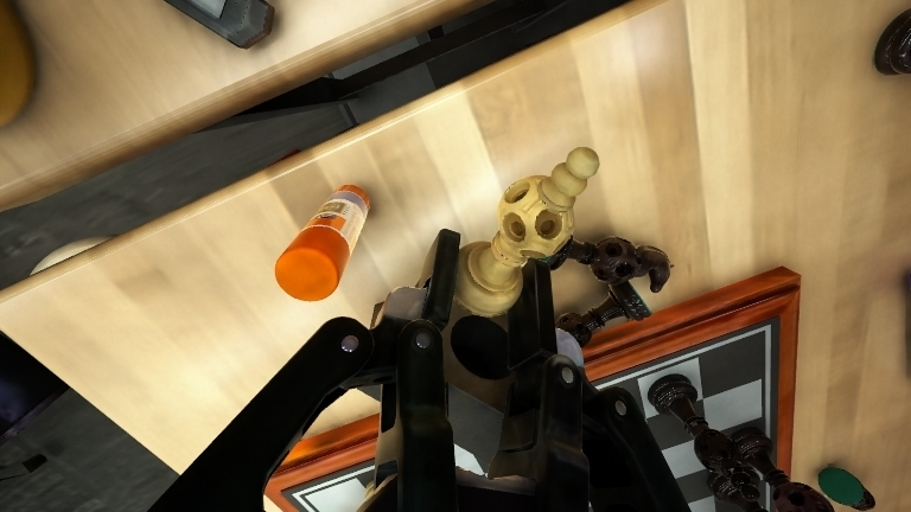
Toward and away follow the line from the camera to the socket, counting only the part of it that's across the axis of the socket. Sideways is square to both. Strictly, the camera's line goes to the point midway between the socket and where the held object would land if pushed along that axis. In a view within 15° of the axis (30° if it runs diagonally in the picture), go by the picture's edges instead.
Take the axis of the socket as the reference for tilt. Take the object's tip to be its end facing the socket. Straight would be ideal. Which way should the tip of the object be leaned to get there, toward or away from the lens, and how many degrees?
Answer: Toward the lens, 17°

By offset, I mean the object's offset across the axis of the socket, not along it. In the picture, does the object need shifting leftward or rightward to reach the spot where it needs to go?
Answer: It needs shifting rightward.

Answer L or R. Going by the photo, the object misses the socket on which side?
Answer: L
